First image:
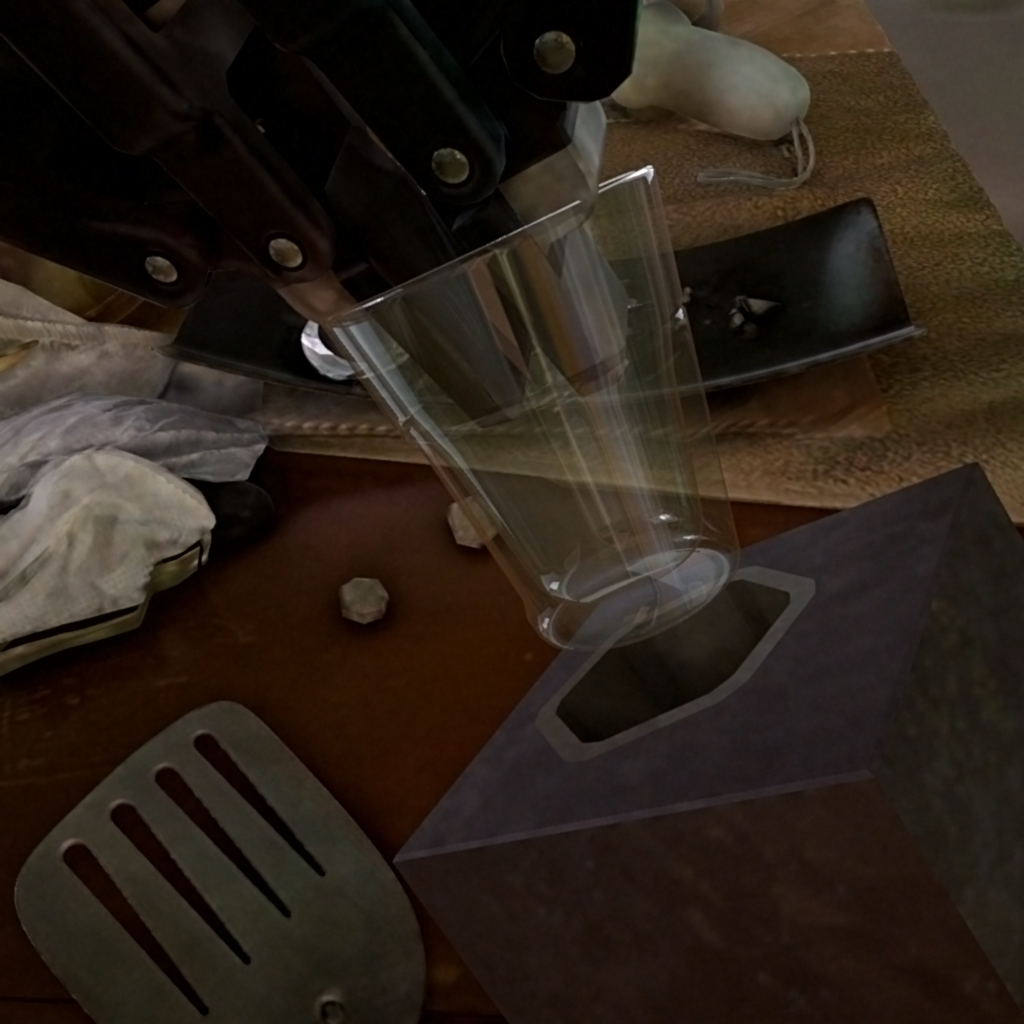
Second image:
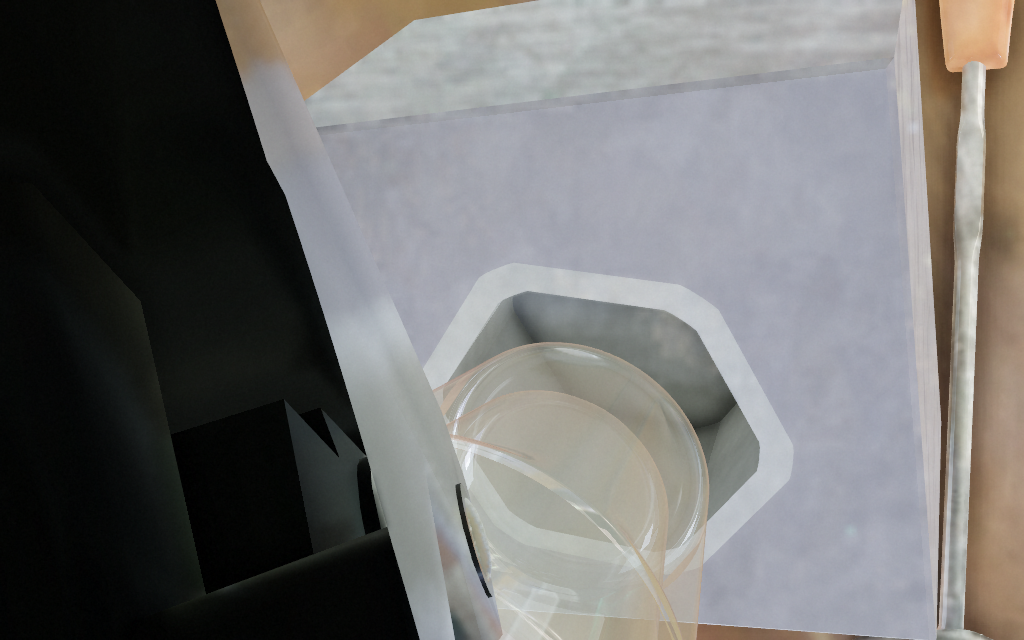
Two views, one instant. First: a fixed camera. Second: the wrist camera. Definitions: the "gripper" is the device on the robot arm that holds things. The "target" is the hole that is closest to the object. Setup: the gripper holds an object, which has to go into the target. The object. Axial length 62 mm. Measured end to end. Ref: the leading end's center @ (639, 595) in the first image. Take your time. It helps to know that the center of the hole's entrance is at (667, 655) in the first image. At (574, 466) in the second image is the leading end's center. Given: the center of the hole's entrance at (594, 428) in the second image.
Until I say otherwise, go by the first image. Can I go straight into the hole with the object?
No. Tilt the object's tail end 8 deg left and 7 deg to the far side, pivoting on its leading end. Move the object 1.5 mm left and 2.7 mm to the far side. Then push it straight in.
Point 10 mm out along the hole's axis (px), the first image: (637, 607)
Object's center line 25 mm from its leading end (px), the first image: (580, 462)
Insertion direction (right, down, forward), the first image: [0.54, 0.83, 0.14]
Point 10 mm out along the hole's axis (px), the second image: (574, 472)
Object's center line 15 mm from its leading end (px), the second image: (536, 523)
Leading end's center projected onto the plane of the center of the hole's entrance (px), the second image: (599, 411)
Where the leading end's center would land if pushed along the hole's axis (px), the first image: (678, 655)
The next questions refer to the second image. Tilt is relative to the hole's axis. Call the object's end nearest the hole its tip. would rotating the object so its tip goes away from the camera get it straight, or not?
no
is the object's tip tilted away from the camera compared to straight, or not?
yes
